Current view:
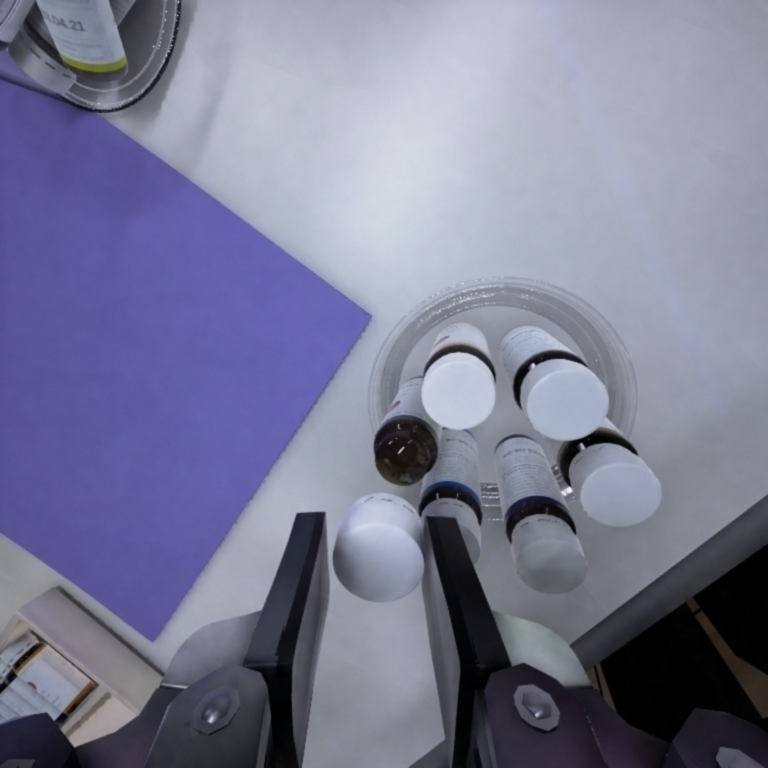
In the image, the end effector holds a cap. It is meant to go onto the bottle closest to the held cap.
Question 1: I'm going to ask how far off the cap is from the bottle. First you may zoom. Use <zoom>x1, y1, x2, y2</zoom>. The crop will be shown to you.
<zoom>290, 410, 480, 600</zoom>
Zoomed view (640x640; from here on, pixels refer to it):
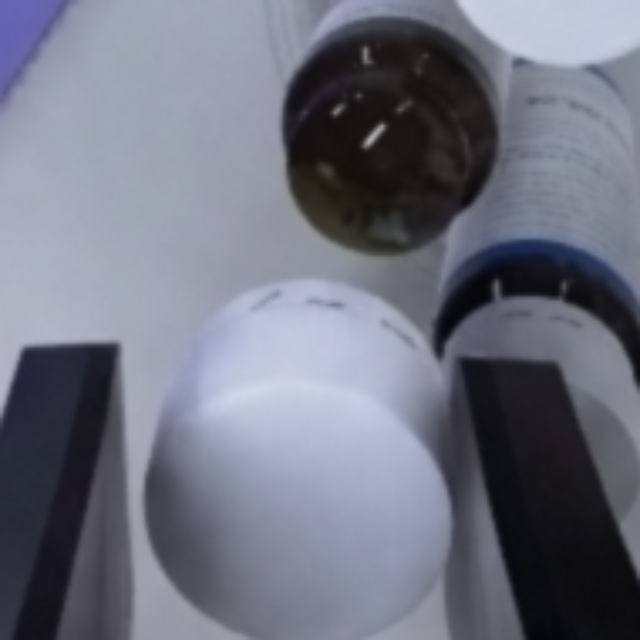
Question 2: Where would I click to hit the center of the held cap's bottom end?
(311, 396)
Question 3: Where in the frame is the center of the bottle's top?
(373, 177)
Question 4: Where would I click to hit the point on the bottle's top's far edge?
(350, 251)
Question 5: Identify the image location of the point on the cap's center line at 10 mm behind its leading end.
(301, 486)
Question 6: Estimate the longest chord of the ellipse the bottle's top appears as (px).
183 px
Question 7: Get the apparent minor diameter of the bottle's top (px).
157 px
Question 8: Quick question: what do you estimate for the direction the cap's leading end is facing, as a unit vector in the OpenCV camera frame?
[0.07, -0.25, 0.97]
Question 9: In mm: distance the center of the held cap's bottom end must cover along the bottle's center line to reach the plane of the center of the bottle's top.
31 mm
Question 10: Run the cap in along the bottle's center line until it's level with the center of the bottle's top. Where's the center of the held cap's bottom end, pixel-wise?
(375, 194)
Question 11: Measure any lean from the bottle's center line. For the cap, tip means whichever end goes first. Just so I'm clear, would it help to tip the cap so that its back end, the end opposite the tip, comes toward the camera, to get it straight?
No
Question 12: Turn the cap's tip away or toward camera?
toward
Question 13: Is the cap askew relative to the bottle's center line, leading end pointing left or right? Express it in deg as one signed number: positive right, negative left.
-7
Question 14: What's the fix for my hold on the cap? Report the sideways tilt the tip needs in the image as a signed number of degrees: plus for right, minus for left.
7°
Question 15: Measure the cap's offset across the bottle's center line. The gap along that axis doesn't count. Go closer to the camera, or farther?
Closer.
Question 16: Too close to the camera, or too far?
Too far.
